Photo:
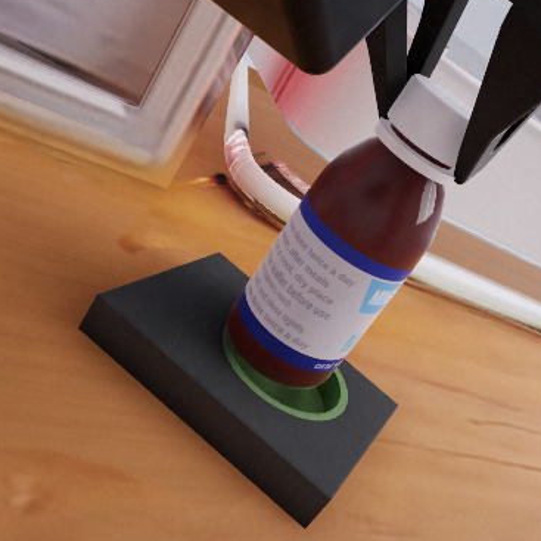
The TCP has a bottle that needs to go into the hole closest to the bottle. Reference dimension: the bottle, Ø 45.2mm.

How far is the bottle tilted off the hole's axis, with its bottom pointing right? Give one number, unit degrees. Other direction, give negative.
1
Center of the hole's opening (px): [287, 365]
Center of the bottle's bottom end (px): [275, 349]
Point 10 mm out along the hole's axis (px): [301, 346]
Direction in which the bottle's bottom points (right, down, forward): [-0.56, 0.72, 0.41]
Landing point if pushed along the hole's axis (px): [273, 352]
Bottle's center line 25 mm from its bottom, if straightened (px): [310, 302]
